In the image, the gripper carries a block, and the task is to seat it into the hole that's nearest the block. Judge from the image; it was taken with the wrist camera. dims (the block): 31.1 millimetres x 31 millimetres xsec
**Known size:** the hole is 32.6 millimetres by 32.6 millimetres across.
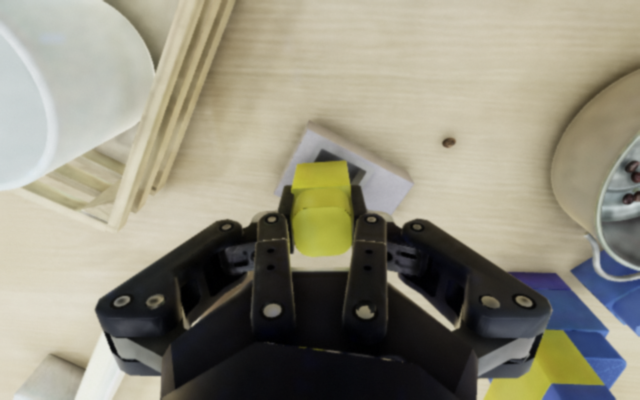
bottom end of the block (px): (323, 184)
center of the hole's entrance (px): (332, 181)
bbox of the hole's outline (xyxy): [298, 148, 367, 210]
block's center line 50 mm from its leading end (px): (322, 224)
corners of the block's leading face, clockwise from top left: (296, 163), (346, 160), (348, 204), (301, 207)
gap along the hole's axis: 1 mm
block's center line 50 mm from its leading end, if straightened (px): (322, 226)
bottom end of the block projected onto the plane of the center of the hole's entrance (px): (323, 183)

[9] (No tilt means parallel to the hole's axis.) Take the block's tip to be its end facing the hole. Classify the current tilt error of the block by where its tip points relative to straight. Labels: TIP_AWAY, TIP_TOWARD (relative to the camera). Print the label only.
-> TIP_AWAY

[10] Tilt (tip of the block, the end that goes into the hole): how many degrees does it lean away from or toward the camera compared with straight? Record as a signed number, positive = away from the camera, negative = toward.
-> 2°

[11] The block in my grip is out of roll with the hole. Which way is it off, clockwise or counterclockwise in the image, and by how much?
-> Counterclockwise, by 32°.

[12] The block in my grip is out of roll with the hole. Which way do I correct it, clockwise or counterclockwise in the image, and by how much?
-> Clockwise, by 32°.

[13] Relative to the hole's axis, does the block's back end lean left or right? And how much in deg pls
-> 0 degrees

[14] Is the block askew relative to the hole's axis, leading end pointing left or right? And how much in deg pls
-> 0 degrees

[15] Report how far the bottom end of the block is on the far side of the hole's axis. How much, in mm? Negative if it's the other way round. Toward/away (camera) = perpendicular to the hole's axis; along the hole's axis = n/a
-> +2
